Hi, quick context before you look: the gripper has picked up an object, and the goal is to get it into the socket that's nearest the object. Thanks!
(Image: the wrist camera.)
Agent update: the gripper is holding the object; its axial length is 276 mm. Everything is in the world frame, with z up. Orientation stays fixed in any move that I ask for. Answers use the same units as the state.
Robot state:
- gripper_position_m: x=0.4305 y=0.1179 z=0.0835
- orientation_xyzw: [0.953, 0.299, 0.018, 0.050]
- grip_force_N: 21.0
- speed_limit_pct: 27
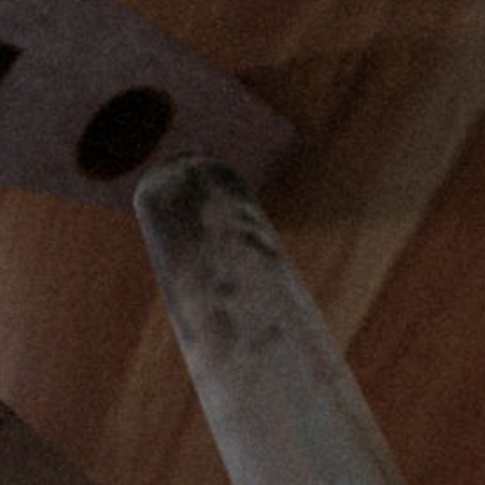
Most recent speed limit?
27%

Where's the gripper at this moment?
x=0.4305 y=0.1179 z=0.0835
